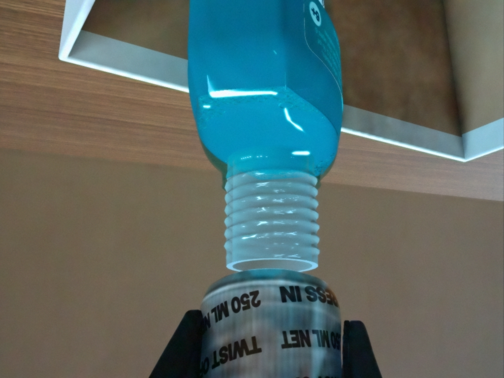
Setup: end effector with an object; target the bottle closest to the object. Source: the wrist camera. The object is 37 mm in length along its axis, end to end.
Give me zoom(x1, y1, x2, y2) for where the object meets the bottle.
zoom(200, 178, 400, 378)
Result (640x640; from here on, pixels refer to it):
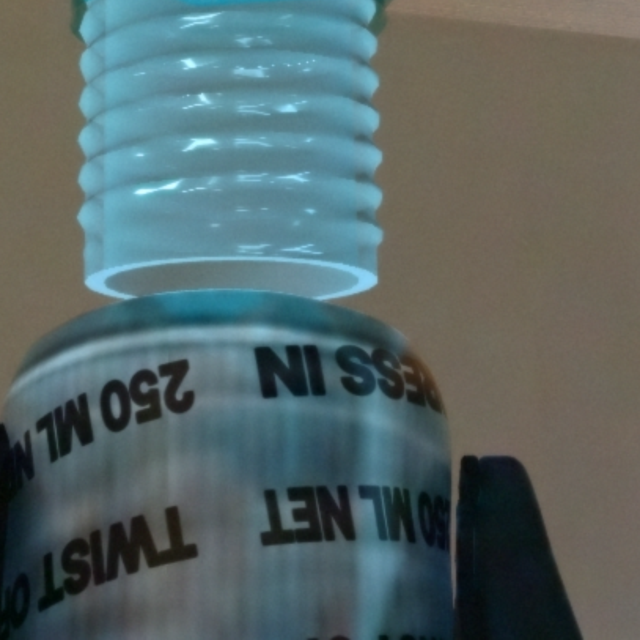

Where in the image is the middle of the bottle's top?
(231, 283)

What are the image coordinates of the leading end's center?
(222, 373)

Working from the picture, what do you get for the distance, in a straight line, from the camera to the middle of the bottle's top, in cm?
14.6 cm

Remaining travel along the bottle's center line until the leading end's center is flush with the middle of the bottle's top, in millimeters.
8 mm

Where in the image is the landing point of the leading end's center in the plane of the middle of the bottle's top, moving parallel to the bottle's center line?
(221, 267)

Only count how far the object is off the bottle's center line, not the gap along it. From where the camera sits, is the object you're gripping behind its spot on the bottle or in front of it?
In front

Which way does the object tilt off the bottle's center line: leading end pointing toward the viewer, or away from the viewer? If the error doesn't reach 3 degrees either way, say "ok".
Away

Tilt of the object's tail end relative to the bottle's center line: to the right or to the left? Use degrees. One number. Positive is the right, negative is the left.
0

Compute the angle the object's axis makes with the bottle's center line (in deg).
16 degrees
